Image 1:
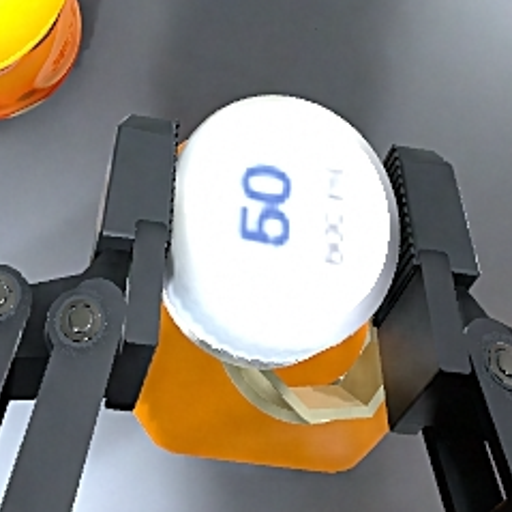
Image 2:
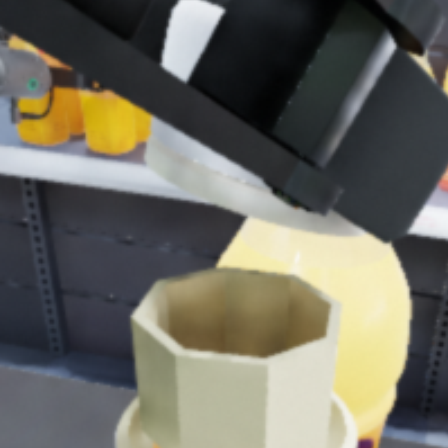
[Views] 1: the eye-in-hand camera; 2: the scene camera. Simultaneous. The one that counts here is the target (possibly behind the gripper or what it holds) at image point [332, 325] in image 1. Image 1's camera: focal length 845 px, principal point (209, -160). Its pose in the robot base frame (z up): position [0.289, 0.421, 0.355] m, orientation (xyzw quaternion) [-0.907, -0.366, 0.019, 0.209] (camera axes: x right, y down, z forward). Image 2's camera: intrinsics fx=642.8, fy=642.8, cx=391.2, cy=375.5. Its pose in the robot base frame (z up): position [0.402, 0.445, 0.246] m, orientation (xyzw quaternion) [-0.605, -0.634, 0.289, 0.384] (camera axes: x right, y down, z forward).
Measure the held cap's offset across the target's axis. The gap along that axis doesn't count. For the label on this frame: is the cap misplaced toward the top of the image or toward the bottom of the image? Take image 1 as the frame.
Top
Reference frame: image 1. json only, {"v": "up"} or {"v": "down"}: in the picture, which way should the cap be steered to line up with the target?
{"v": "down"}
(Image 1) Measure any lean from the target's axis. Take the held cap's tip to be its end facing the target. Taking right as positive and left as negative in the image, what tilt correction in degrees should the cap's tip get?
3°
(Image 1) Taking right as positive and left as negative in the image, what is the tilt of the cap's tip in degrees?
-3°
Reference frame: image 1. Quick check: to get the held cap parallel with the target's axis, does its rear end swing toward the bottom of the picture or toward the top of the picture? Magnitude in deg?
14° down
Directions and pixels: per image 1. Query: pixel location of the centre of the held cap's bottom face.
(256, 243)
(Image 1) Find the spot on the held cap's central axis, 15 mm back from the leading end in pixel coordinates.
(278, 219)
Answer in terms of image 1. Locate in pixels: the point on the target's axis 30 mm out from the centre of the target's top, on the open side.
(392, 356)
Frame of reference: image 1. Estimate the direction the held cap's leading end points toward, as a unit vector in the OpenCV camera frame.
[-0.16, 0.59, 0.79]
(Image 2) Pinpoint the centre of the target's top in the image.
(243, 309)
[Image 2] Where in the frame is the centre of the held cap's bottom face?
(263, 193)
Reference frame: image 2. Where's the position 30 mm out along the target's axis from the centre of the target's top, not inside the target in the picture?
(247, 50)
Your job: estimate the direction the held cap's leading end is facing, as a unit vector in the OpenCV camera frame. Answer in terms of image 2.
[-0.33, 0.85, 0.40]
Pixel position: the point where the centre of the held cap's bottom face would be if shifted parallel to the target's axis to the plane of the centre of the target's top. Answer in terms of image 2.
(261, 254)
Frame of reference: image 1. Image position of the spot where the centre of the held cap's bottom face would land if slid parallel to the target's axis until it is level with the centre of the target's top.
(246, 241)
